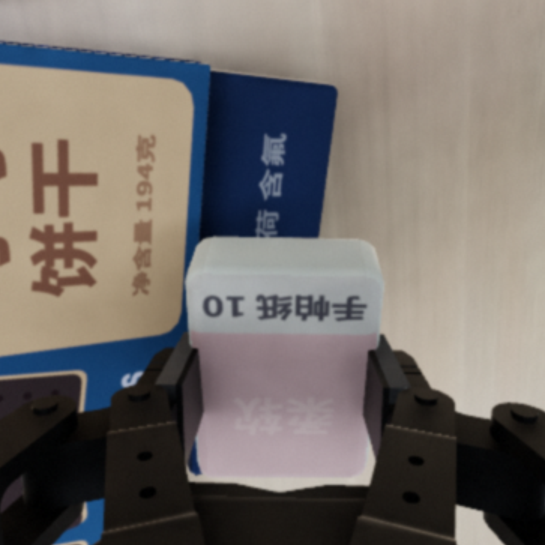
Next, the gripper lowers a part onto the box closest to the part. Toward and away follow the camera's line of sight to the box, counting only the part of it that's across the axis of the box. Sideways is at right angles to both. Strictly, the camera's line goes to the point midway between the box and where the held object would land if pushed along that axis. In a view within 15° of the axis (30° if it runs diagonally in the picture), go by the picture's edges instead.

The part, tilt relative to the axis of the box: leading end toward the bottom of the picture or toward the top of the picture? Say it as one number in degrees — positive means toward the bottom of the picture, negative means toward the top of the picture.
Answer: -25
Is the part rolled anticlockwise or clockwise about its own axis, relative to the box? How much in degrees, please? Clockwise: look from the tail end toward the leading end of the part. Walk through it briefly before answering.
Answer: Across its leading end, its midline runs from (204, 337) to (365, 341)
Matched to the box, that would run from (204, 331) to (364, 347)
So it's rolled about 5° anticlockwise
So: Anticlockwise, 5°
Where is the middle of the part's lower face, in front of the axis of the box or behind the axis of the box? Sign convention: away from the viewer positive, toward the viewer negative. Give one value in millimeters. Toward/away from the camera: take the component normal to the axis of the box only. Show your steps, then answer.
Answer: Leading end at (284, 339), box at (262, 289)
Gap along the axis ≈ 40.4 mm
Pushed straight on, it lands at (237, 293)
Its miss has a component of 15.4 px toward the viewer
Scale that way ≈ 2.12 px/mm
Offset = 15.4 / 2.12 = 7.3 mm
So: -7.3
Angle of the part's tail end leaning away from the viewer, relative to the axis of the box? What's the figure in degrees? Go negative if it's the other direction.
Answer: -13
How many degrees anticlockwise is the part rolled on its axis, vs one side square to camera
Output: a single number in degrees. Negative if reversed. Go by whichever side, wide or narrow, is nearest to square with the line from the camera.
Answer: -1
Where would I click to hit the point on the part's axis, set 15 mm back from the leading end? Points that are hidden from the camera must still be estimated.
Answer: (284, 370)
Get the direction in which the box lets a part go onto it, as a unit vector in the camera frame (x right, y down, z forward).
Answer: [-0.44, -0.27, 0.86]
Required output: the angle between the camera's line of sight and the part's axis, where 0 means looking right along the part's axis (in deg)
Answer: 36°
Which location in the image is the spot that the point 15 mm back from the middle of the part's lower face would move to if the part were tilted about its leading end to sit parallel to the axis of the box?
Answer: (307, 361)
